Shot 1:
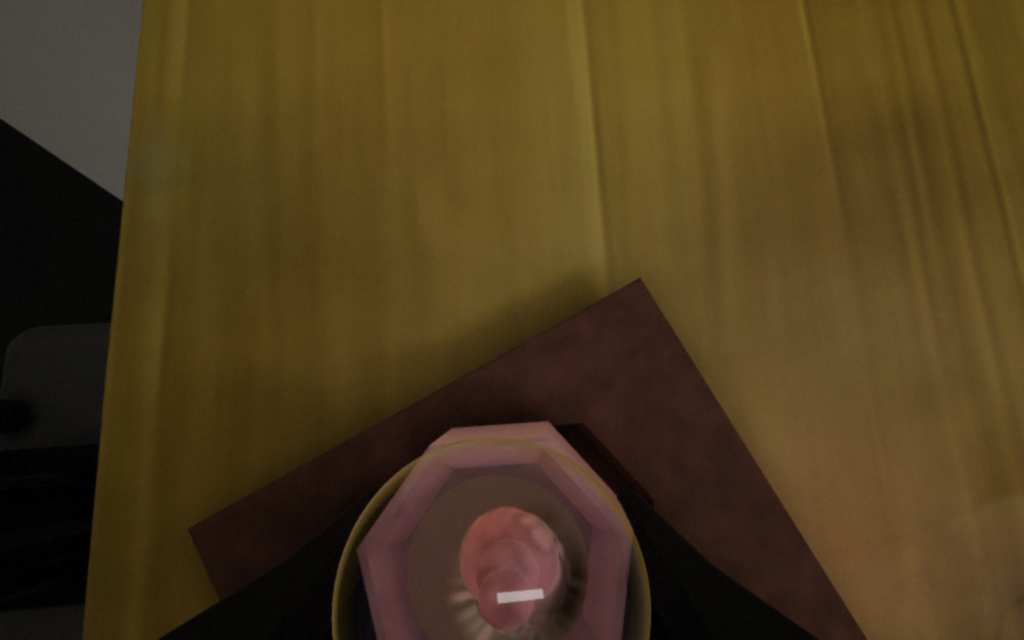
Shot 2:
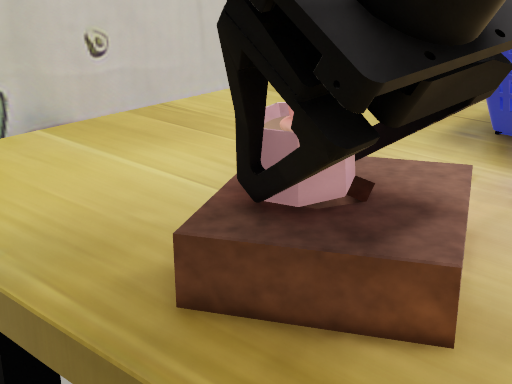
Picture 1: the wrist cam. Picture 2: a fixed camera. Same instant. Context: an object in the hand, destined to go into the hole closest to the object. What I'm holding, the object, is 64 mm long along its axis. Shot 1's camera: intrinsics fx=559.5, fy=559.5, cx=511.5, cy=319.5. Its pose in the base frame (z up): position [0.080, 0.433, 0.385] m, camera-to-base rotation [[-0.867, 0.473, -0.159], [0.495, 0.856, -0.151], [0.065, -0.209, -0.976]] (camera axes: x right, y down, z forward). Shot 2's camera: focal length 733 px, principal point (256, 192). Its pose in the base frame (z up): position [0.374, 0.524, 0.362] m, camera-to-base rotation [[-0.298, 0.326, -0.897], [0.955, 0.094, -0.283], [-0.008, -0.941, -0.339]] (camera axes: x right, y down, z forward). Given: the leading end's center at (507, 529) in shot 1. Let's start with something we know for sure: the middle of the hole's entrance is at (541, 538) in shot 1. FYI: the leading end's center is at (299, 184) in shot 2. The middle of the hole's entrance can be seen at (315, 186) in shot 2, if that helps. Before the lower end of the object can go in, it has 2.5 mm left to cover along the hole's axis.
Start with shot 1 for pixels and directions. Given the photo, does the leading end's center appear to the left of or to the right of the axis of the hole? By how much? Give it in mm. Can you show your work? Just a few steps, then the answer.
Leading end at (507, 529), hole at (541, 538)
Gap along the axis ≈ 2.5 mm
Pushed straight in, it lands at (506, 527)
Its miss has a component of 34.6 px to the left
Scale that way ≈ 4.52 px/mm
Offset = 34.6 / 4.52 = 7.7 mm
Final answer: Left, 7.7 mm
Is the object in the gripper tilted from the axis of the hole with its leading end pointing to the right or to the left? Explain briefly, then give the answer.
Leading end at (507, 529)
50 mm back along its center line: (497, 592)
If it were straight, that would be at (529, 589)
The difference has a component of 31.9 px to the left
At about 7.76 px/mm, that's 31.9 / 7.76 = 4.1 mm
Its rear end leans asin(4.1 / 50) = 5° that way, so its leading end points to the right
Final answer: Right
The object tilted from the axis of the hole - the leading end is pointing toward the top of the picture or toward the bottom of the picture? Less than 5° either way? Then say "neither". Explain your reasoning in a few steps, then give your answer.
Leading end at (507, 529)
50 mm back along its center line: (497, 592)
If it were straight, that would be at (529, 589)
The difference has a component of 2.1 px toward the bottom of the picture
At about 8.39 px/mm, that's 2.1 / 8.39 = 0.3 mm
Its rear end leans asin(0.3 / 50) = 0° that way
Final answer: neither
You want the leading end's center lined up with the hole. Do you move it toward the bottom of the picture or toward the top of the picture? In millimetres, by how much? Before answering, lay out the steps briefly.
Leading end at (507, 529), hole at (541, 538)
Gap along the axis ≈ 2.5 mm
Pushed straight in, it lands at (506, 527)
Its miss has a component of 11.3 px toward the top of the picture
Scale that way ≈ 4.8 px/mm
Offset = 11.3 / 4.8 = 2.4 mm
Final answer: Down, 2.4 mm
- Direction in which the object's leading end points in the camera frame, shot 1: [0.02, 0.20, 0.98]
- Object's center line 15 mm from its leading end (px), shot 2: (298, 151)
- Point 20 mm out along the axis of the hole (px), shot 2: (316, 142)
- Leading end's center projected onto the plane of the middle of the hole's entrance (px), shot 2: (299, 189)
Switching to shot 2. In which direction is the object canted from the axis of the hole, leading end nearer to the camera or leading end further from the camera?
Further
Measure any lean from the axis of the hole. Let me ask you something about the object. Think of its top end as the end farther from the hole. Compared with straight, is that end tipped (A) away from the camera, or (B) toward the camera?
B
